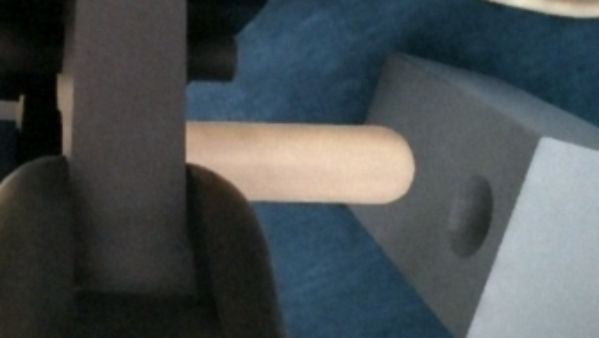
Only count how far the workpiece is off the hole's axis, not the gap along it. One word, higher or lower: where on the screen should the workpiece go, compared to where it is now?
lower
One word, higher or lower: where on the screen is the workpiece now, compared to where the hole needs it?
higher
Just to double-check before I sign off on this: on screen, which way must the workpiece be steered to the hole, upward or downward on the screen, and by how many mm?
Downward, 6.4 mm
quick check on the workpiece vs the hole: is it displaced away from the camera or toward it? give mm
toward the camera, 9.6 mm
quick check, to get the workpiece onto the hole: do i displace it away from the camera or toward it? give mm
away from the camera, 9.6 mm
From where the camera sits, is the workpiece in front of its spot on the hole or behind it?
in front
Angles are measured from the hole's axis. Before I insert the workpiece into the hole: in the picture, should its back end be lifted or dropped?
Lifted
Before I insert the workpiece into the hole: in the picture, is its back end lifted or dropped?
Dropped
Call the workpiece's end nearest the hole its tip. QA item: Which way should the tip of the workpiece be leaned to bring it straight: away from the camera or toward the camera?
The tip should be leaned 6° toward the camera.
